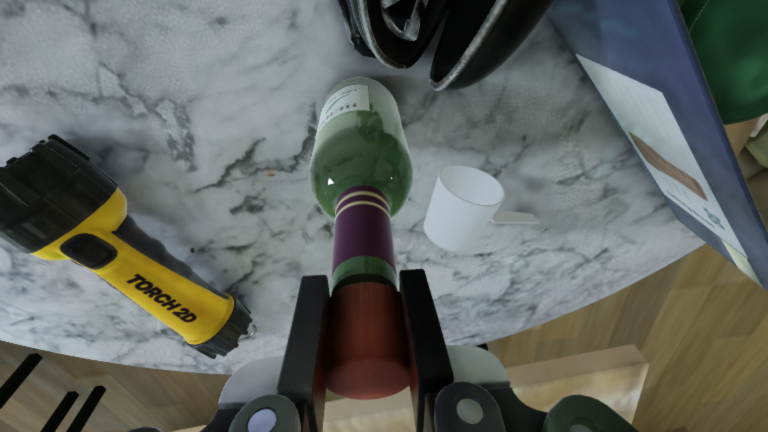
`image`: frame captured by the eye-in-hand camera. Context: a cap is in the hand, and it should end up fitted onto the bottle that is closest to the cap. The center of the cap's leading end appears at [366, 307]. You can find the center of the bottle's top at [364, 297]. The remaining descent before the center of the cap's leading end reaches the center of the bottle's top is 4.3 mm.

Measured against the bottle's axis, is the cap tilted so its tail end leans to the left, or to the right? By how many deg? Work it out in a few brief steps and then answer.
Leading end at [366, 307]
20 mm back along its center line: [368, 373]
If it were straight, that would be at [368, 370]
The difference has a component of 0.4 px to the right
At about 3.97 px/mm, that's 0.4 / 3.97 = 0.1 mm
Its tail end leans asin(0.1 / 20) = 0° that way
Answer: 0°
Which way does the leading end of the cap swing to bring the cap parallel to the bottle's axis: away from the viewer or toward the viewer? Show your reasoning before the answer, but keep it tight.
If it were straight, the cap would be seen about 50° from end-on
It's seen about 54° from end-on
Its tail end leans 54 - 50 = 4° away from the viewer, so its leading end points toward the viewer
Answer: away
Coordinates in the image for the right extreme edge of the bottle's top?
[398, 296]
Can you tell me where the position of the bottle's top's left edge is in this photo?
[330, 298]
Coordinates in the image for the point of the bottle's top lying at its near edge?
[364, 273]
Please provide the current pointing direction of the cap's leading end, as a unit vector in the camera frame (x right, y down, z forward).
[-0.07, -0.63, 0.77]
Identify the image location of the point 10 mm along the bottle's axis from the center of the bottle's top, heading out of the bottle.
[365, 324]
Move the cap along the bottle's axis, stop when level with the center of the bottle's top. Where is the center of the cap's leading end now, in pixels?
[366, 296]
